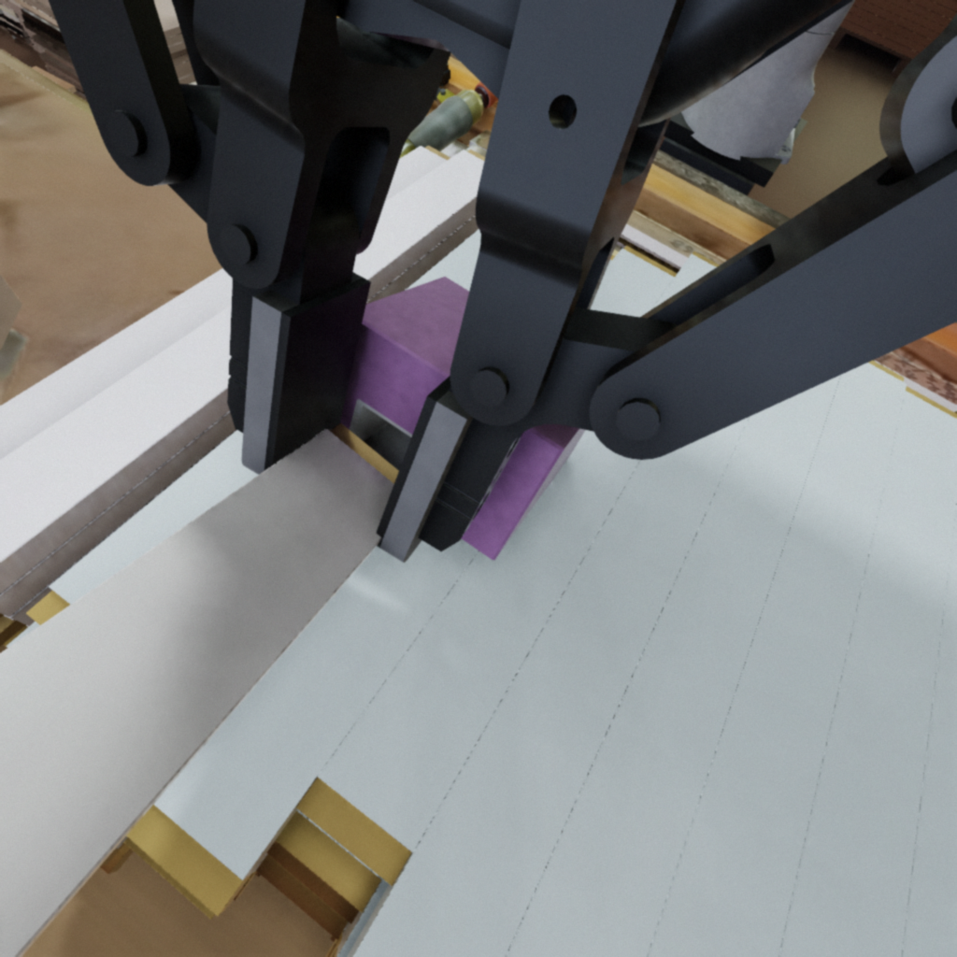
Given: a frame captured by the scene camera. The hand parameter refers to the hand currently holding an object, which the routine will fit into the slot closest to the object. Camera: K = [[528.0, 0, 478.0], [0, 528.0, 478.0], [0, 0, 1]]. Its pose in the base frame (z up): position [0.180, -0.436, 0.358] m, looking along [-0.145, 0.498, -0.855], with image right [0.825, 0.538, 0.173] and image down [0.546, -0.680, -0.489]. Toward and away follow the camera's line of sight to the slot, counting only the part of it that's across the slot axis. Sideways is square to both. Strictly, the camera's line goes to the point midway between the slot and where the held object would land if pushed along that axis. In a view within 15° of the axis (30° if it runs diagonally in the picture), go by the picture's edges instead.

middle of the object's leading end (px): (377, 463)
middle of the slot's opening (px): (403, 459)
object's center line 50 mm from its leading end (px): (194, 629)
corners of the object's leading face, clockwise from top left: (341, 421), (424, 490), (413, 503), (332, 436)
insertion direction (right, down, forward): [0.44, -0.47, 0.76]
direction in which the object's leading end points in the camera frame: [0.35, -0.48, 0.81]
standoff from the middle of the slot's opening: 0.60 cm
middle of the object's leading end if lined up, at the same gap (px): (387, 471)
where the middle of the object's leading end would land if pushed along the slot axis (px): (394, 451)

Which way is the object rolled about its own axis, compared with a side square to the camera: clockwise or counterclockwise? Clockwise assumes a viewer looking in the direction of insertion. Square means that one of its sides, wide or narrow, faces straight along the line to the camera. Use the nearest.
counterclockwise

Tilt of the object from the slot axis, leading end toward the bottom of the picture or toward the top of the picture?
up

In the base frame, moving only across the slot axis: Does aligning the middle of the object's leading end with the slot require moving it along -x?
no

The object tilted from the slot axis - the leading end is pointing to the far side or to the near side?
far side

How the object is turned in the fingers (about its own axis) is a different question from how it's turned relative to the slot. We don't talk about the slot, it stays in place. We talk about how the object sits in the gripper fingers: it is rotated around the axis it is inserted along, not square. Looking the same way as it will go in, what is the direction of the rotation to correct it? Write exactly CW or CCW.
CCW

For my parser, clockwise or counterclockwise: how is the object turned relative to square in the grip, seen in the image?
clockwise

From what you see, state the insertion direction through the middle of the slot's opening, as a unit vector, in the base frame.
[0.00, 0.94, -0.35]

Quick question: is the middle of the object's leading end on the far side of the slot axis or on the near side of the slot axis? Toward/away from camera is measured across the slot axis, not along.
far side

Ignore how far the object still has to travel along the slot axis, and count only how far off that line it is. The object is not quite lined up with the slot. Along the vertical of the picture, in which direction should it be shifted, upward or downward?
Downward

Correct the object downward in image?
Yes

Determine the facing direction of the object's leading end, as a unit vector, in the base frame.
[-0.09, 0.91, -0.40]

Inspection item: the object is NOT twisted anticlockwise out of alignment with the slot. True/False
True

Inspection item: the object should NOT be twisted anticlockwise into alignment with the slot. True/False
False

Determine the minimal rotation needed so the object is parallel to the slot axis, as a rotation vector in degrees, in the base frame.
[3, -2, -5]
